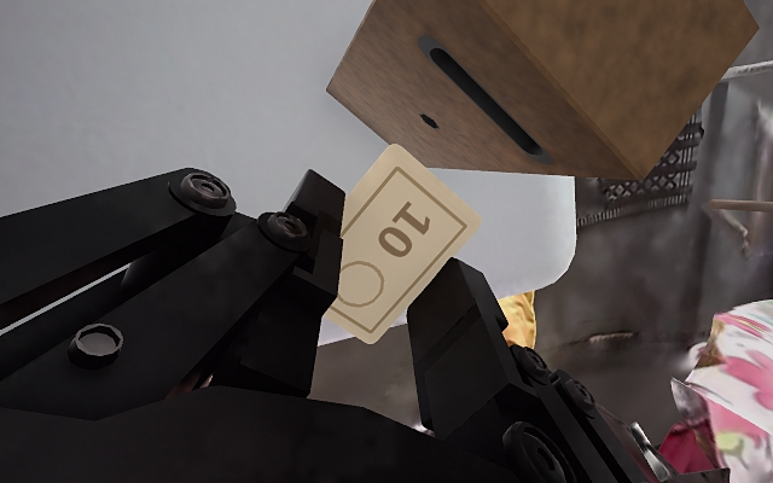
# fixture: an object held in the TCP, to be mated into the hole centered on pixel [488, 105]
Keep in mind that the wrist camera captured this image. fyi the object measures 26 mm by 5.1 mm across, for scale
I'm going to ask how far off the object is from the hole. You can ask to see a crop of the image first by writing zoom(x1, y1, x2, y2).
zoom(190, 0, 650, 460)
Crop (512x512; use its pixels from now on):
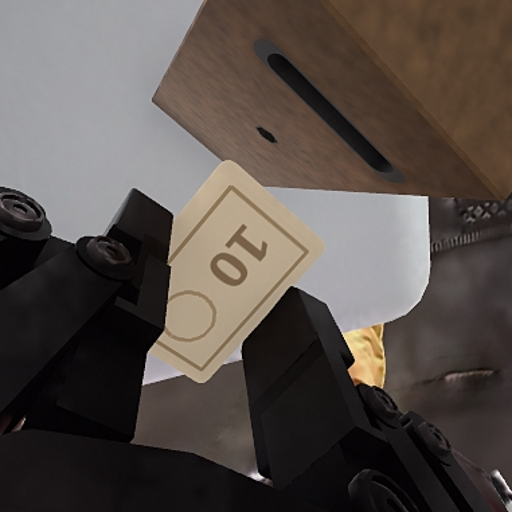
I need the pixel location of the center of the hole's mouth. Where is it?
(332, 117)
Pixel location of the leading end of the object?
(280, 202)
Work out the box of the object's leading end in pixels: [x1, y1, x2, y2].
[225, 154, 331, 247]
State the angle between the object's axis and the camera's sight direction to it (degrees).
87
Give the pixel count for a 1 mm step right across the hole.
6.5
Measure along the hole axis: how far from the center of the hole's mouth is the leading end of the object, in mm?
13 mm
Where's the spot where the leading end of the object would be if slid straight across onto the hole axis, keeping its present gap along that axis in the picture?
(282, 184)
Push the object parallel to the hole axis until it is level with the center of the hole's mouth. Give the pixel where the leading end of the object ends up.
(322, 145)
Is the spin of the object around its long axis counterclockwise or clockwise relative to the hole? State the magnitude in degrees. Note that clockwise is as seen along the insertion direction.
2 degrees clockwise
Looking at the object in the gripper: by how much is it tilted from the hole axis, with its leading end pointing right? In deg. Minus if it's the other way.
4
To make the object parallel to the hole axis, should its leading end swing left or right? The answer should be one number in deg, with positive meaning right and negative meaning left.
-4
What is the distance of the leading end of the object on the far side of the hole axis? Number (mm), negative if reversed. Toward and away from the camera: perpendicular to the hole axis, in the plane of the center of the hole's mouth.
12
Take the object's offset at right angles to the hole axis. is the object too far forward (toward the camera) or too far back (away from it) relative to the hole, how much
too far back, 12 mm
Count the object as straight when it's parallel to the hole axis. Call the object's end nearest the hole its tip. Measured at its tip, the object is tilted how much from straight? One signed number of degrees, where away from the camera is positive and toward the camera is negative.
-8°
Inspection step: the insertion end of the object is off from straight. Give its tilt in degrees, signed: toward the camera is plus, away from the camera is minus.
8°
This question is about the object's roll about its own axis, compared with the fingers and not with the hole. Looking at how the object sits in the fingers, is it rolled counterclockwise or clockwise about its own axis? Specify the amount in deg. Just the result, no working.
1 degree clockwise
